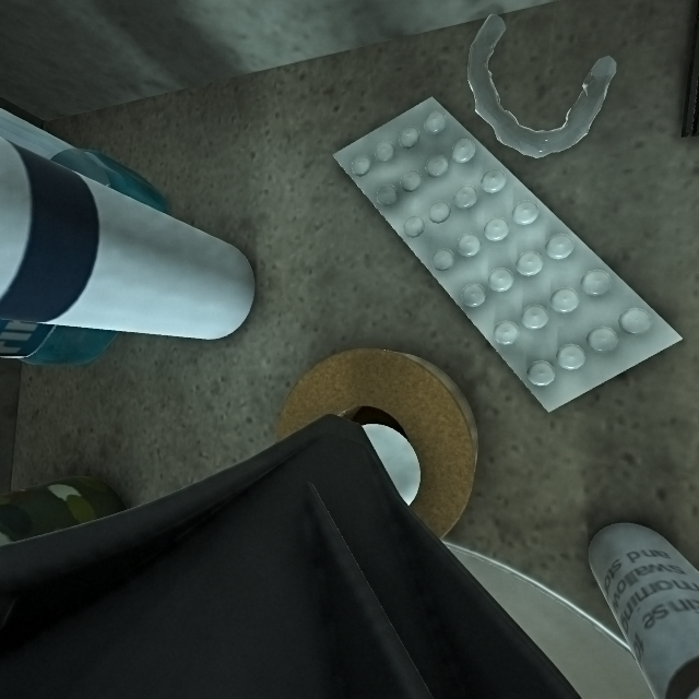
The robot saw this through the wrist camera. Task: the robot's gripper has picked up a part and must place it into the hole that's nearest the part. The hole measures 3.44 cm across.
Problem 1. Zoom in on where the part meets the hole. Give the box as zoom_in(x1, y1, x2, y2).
zoom_in(300, 320, 540, 560)
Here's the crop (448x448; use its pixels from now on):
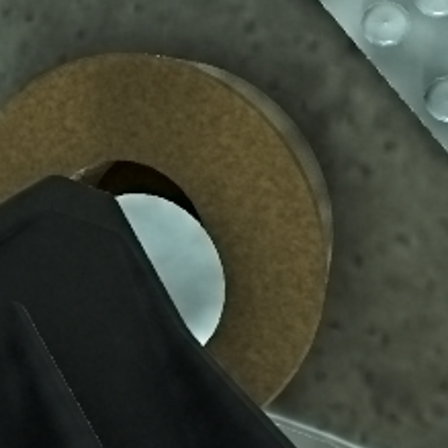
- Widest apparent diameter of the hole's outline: 179 px
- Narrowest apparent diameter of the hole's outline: 160 px
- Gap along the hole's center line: 9.3 mm
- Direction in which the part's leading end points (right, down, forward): [0.52, -0.02, 0.86]
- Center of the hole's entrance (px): (121, 246)
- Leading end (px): (150, 272)
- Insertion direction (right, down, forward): [0.35, 0.04, 0.93]
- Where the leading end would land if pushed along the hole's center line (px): (163, 260)
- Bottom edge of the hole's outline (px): (121, 334)
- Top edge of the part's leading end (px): (148, 192)
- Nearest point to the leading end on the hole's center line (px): (105, 257)
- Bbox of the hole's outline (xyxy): [42, 160, 206, 335]
